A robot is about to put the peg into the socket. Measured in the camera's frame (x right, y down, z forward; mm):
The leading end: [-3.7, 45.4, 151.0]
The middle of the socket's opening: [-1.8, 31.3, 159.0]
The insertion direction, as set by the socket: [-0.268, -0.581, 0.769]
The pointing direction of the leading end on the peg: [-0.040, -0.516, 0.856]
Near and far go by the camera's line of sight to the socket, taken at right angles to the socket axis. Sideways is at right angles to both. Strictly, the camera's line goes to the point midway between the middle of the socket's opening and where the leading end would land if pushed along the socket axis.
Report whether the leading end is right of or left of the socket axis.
Left
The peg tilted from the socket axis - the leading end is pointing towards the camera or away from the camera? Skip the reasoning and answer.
Away
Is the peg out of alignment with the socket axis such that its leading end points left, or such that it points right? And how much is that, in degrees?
Right, 11.7°
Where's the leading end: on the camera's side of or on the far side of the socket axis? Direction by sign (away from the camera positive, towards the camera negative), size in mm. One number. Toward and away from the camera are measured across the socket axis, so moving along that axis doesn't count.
+5
